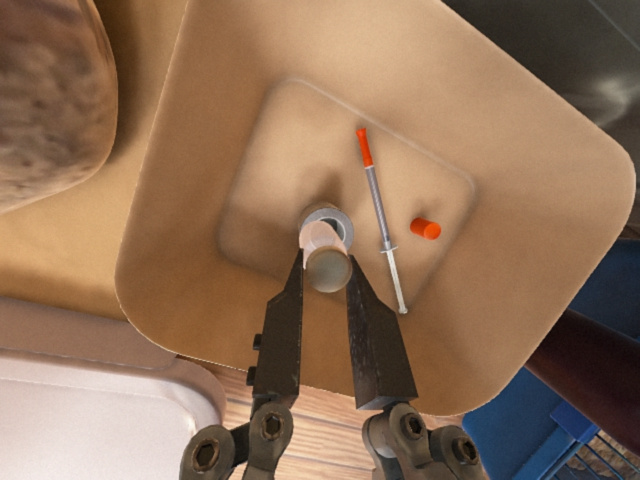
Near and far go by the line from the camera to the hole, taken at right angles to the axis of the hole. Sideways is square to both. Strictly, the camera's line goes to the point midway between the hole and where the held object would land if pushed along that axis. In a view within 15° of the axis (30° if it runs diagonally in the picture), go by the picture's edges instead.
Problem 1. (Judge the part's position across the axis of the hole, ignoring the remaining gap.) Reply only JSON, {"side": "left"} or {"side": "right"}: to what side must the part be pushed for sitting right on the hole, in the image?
{"side": "right"}

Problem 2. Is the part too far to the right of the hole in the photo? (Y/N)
N

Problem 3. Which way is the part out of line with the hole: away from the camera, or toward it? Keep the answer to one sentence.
It is out of line toward the camera.
